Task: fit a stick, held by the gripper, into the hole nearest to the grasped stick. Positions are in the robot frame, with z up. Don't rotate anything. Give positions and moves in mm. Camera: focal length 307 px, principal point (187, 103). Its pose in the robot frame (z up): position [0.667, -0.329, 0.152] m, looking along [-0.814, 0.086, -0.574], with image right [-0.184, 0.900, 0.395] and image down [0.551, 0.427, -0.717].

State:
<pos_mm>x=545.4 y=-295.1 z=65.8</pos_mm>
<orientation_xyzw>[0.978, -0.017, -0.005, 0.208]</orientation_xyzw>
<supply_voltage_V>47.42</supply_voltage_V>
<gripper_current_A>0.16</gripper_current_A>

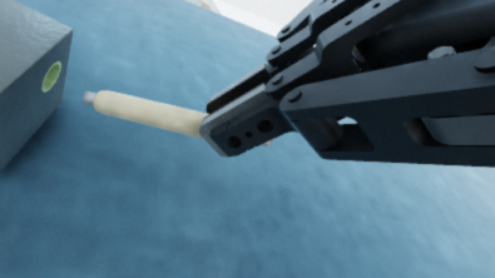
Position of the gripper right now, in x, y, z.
x=545.4 y=-295.1 z=65.8

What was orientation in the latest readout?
[0.978, -0.017, -0.005, 0.208]
